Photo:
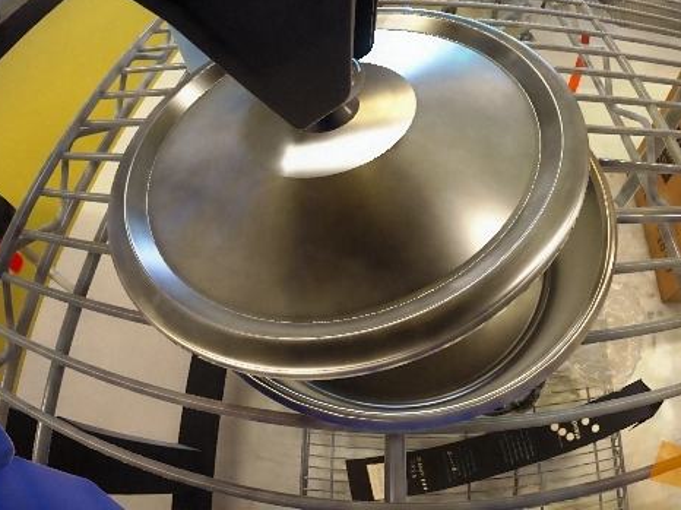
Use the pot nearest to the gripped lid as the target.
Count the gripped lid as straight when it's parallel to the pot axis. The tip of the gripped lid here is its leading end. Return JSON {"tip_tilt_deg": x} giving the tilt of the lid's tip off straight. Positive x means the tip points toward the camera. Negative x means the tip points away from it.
{"tip_tilt_deg": 3}
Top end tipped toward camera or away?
away
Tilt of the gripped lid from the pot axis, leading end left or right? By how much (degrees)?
Right, 6 degrees
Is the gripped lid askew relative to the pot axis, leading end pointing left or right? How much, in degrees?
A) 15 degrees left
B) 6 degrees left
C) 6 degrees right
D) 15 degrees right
C
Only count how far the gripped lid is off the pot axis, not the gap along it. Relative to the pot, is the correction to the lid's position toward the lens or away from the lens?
Toward the lens
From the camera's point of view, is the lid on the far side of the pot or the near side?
The far side
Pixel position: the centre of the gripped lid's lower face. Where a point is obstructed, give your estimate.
(330, 127)
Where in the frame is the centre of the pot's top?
(393, 177)
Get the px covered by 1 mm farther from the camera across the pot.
3.7
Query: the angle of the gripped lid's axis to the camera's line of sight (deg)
52 degrees
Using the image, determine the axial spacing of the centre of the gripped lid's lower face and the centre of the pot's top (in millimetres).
10 mm
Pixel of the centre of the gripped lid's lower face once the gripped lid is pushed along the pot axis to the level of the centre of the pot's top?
(335, 160)
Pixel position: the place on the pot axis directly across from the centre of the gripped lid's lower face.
(393, 144)
